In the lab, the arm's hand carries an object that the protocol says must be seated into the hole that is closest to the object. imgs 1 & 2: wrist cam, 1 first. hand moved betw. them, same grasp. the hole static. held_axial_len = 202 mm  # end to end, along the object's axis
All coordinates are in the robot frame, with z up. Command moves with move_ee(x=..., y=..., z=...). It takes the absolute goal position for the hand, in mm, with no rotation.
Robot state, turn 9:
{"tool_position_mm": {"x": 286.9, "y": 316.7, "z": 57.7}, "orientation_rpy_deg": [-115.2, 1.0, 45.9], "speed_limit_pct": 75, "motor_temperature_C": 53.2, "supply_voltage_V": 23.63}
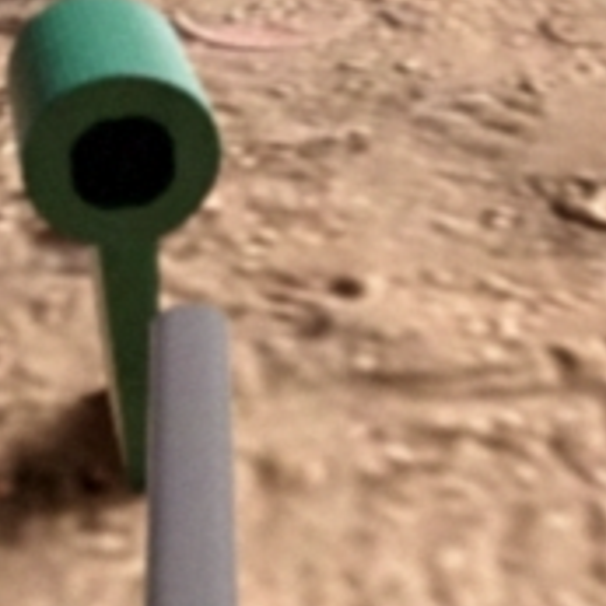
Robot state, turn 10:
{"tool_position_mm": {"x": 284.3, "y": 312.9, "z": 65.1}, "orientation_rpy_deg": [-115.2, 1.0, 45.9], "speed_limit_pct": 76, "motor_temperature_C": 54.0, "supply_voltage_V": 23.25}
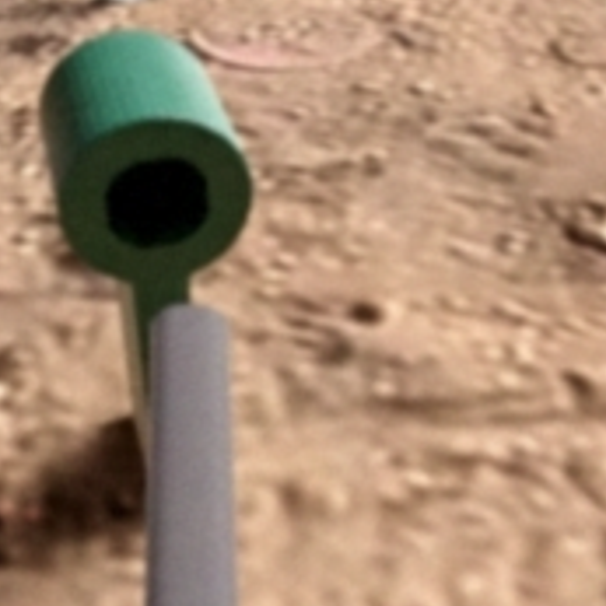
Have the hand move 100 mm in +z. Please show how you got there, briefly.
Now at {"x": 284.3, "y": 312.9, "z": 65.1}
Move by {"x": 0.0, "y": 0.0, "z": 100.0}
x: 284.3 + 0.0 = 284.3
y: 312.9 + 0.0 = 312.9
z: 65.1 + 100.0 = 165.1
So: move_ee(x=284.3, y=312.9, z=165.1)
